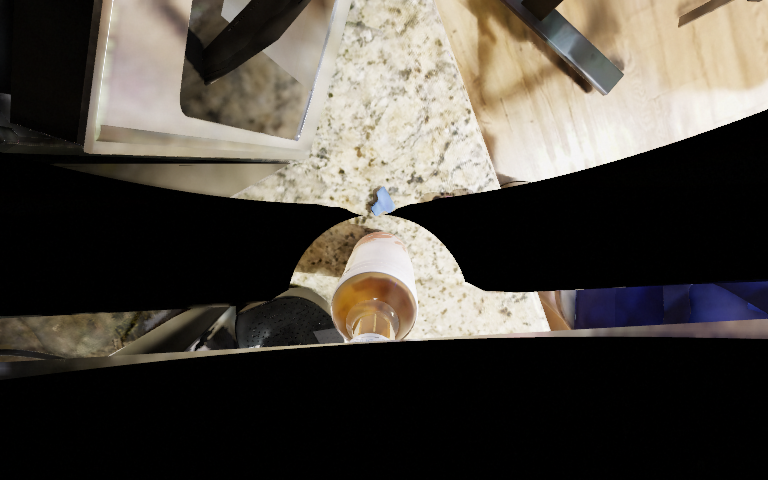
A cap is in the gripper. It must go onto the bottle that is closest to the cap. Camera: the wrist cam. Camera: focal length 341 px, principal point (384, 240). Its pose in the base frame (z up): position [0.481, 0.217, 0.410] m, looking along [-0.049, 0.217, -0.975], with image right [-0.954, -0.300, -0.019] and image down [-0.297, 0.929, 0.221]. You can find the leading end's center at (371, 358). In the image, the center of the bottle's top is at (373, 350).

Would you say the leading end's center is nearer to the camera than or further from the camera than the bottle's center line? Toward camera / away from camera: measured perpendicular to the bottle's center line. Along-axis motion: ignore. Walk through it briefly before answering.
Leading end at (371, 358), bottle at (373, 350)
Gap along the axis ≈ 15.5 mm
Pushed straight on, it lands at (372, 343)
Its miss has a component of 7.1 px nearer to the camera
Scale that way ≈ 1.56 px/mm
Offset = 7.1 / 1.56 = 4.6 mm
=> nearer
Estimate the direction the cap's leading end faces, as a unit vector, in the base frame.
[0.00, -0.04, -1.00]
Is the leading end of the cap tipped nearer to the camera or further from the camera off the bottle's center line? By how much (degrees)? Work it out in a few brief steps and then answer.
Leading end at (371, 358)
10 mm back along its center line: (370, 370)
If it were straight, that would be at (370, 369)
The difference has a component of 0.7 px further from the camera
At about 1.75 px/mm, that's 0.7 / 1.75 = 0.4 mm
Its back end leans asin(0.4 / 10) = 2° that way, so its leading end points nearer to the camera
=> nearer, 2°
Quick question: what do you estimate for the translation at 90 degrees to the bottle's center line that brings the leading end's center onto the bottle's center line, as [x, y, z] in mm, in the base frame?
[-1.5, 4.3, 0.0]
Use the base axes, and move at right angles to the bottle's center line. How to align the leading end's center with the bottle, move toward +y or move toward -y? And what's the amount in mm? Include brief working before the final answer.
Move to the right ≈ 0.5 mm, along [-0.98, -0.21, 0.00]
Move further from the camera ≈ 4.5 mm, along [-0.21, 0.98, 0.00]
y: 0.5 × -0.21 + 4.5 × 0.98 = 4.3 mm
=> +y, 4.3 mm
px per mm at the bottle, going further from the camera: 1.5
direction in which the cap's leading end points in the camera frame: [0.03, -0.26, 0.97]
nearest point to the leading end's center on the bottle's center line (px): (371, 366)
